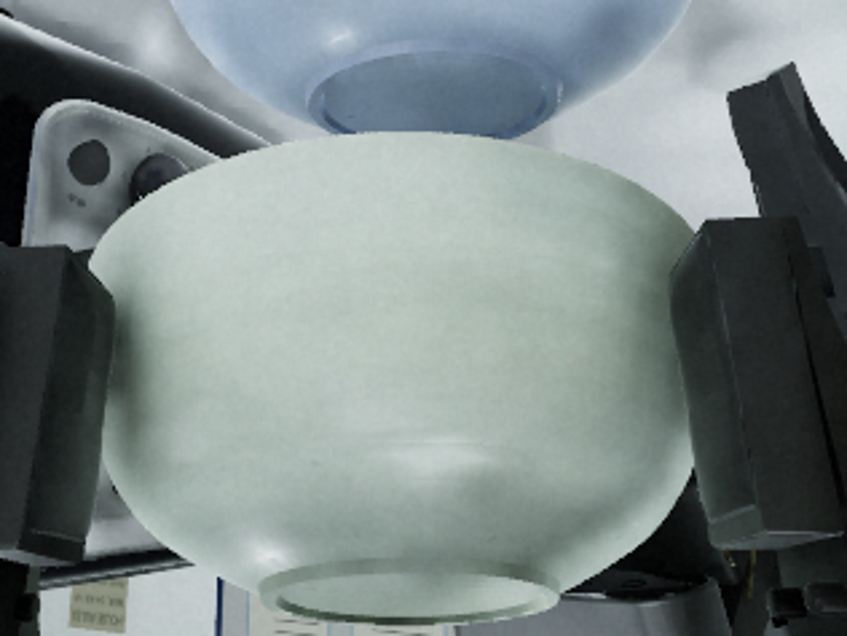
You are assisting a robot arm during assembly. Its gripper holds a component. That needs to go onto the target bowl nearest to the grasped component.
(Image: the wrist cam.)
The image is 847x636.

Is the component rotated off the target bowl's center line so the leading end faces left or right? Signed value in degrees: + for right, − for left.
-1

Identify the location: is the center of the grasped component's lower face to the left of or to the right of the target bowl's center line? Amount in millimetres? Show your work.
Leading end at (399, 327), target bowl at (432, 109)
Gap along the axis ≈ 44.9 mm
Pushed straight on, it lands at (398, 134)
Its miss has a component of 34.7 px left
Scale that way ≈ 4.48 px/mm
Offset = 34.7 / 4.48 = 7.7 mm
Answer: 7.7 mm left

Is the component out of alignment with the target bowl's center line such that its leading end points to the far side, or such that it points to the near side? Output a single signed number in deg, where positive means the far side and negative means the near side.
19

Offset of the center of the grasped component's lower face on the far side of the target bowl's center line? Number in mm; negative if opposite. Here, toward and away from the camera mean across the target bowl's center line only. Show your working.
Leading end at (399, 327), target bowl at (432, 109)
Gap along the axis ≈ 44.9 mm
Pushed straight on, it lands at (398, 134)
Its miss has a component of 24.7 px to the far side
Scale that way ≈ 1.74 px/mm
Offset = 24.7 / 1.74 = 14.2 mm
Answer: 14.2

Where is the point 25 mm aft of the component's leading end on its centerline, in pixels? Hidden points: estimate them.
(401, 436)

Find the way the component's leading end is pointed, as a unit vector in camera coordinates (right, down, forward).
[-0.01, -0.84, 0.54]

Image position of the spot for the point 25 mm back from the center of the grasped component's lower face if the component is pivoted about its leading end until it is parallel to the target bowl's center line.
(400, 444)

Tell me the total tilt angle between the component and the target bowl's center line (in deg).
19
